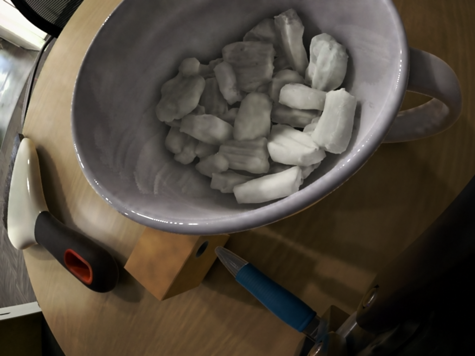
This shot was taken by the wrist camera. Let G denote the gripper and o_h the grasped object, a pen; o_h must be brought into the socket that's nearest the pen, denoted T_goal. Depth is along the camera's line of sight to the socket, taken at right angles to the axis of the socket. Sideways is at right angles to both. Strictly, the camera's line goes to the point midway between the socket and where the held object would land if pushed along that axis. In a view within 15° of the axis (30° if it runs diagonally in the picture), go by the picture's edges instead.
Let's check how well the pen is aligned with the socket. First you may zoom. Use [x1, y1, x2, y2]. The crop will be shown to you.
[190, 220, 290, 320]
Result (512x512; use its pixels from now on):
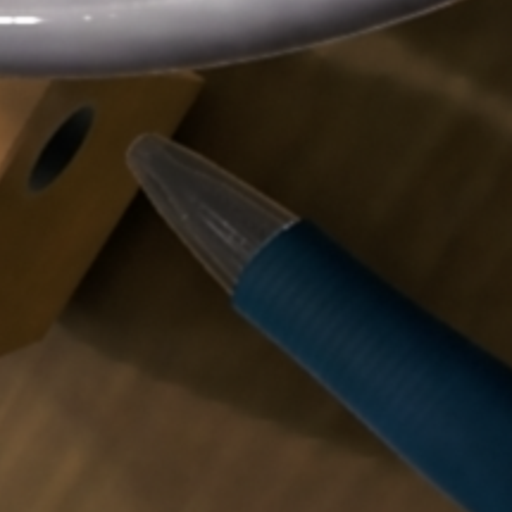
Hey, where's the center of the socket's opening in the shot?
[61, 149]
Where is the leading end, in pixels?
[140, 147]
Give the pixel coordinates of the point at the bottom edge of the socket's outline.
[31, 192]
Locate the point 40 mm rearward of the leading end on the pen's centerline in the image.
[474, 433]
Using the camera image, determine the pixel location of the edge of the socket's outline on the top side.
[92, 106]
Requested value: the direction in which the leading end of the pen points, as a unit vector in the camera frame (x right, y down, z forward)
[-0.70, -0.45, 0.55]
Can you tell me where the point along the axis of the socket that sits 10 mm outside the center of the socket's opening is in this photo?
[149, 210]
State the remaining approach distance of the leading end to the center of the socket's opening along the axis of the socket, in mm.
5.5 mm
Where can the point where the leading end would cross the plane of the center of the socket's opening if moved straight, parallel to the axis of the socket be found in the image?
[93, 115]
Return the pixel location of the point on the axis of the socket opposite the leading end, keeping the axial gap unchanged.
[109, 182]
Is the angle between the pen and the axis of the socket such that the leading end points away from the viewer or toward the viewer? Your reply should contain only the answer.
away
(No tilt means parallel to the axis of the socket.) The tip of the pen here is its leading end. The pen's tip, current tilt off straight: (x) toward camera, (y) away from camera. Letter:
y
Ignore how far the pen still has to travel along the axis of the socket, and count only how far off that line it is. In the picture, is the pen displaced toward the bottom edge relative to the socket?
No
